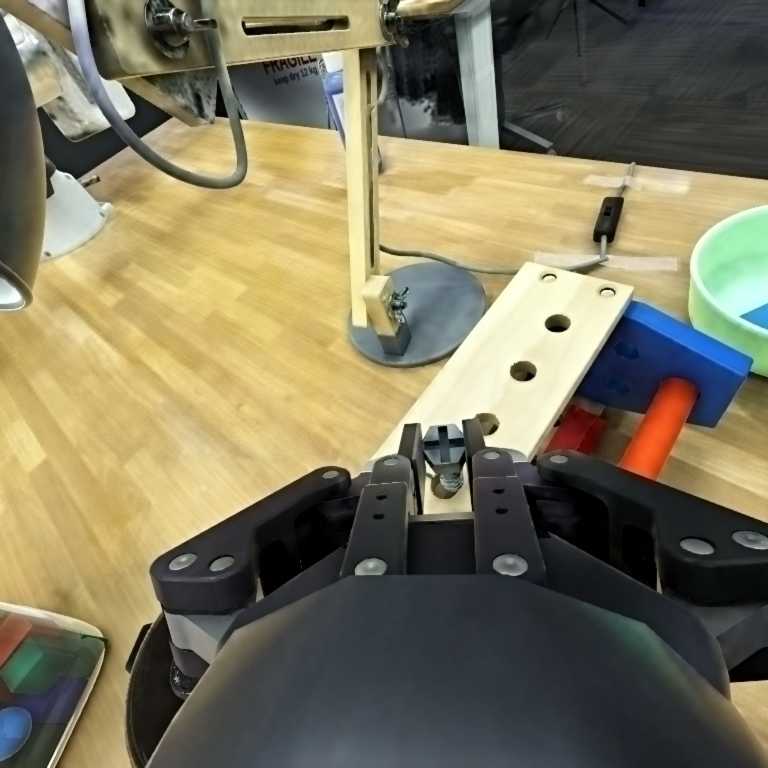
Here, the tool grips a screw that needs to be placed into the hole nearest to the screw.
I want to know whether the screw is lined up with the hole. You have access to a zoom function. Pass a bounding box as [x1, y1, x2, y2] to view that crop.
[400, 440, 500, 540]
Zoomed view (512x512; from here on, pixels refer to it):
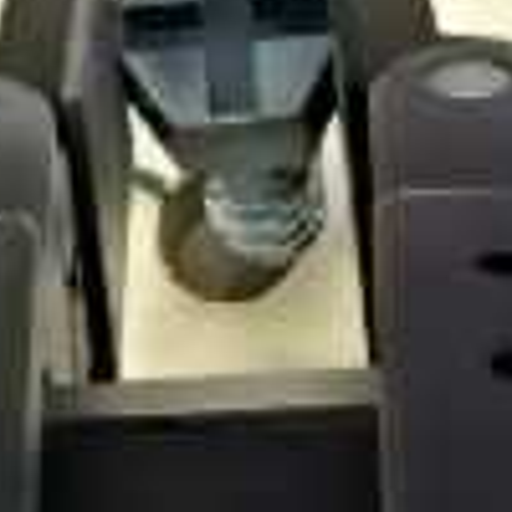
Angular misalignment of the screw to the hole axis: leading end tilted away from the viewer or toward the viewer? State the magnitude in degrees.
away, 6.6 deg
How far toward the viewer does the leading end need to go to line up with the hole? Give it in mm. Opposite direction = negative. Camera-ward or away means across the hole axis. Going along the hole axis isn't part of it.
-2.4
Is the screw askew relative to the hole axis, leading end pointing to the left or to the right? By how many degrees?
left, 2.1 deg
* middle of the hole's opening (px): (229,230)
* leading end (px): (273,229)
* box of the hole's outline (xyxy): [156, 162, 303, 300]
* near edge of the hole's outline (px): (254,296)
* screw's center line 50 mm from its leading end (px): (226,26)
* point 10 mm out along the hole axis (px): (212,187)
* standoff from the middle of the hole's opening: 2.0 mm
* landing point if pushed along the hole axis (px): (276,238)
